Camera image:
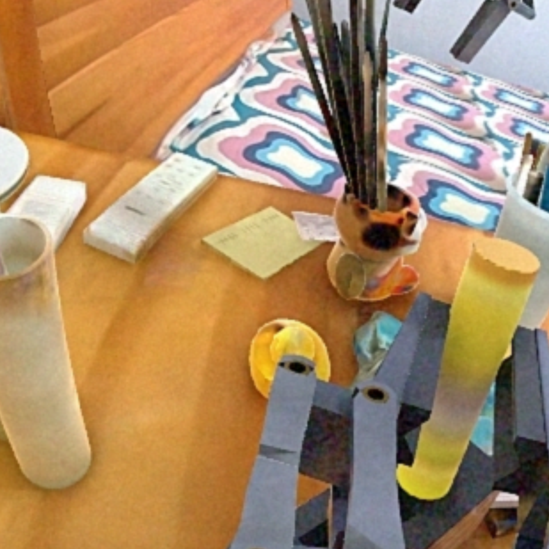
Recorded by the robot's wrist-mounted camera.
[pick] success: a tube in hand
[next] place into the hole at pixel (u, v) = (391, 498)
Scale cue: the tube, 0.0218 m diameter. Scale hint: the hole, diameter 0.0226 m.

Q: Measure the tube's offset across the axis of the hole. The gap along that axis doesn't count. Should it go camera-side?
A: Yes.
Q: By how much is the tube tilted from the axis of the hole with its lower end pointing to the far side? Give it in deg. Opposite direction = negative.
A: -7
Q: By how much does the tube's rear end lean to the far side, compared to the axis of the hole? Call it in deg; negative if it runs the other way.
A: 7
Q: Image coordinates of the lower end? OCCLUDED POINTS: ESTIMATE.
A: [423, 479]
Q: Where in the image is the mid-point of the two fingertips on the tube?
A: [474, 339]
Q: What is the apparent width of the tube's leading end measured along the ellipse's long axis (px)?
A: 56 px
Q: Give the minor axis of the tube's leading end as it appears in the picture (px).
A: 38 px
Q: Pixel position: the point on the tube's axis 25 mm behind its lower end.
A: [439, 436]
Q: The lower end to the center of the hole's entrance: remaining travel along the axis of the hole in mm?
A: 9.1 mm
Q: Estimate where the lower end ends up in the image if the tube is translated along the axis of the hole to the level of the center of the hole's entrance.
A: [418, 491]
